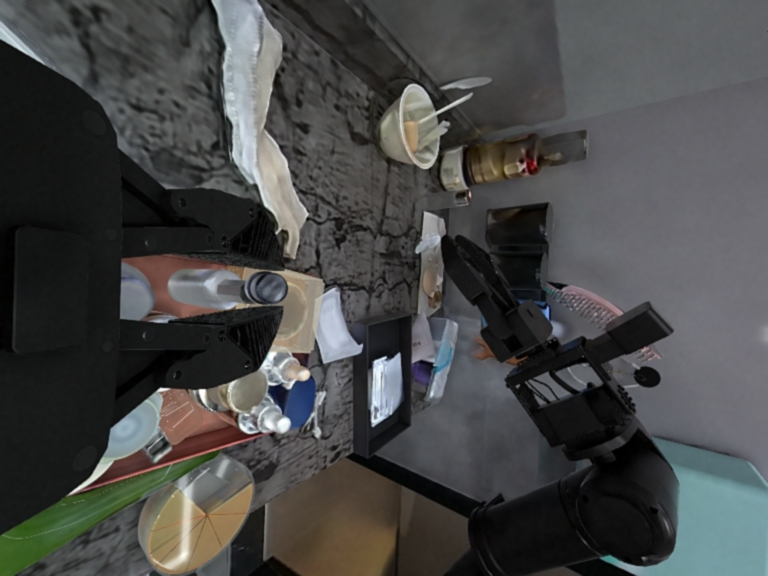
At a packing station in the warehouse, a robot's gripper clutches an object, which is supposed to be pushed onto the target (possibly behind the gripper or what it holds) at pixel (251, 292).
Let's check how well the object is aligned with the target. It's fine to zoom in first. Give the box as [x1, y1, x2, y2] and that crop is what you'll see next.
[220, 220, 350, 350]
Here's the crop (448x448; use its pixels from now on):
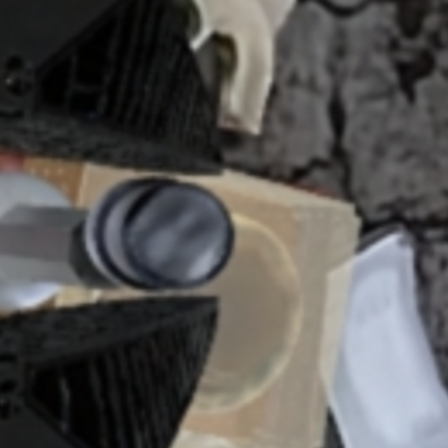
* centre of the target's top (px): (107, 250)
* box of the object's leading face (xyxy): [85, 178, 201, 287]
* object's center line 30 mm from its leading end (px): (175, 236)
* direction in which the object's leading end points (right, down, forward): [-0.50, -0.02, 0.87]
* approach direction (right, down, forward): [-0.80, -0.05, 0.60]
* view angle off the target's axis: 31°
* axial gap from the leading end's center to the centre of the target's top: 8.2 mm
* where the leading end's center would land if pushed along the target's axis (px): (120, 231)
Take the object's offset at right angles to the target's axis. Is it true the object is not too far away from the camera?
No
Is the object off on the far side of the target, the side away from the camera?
Yes
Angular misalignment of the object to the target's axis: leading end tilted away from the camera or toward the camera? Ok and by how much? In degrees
away, 23°
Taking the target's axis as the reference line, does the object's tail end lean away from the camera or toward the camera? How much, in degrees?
toward, 23°
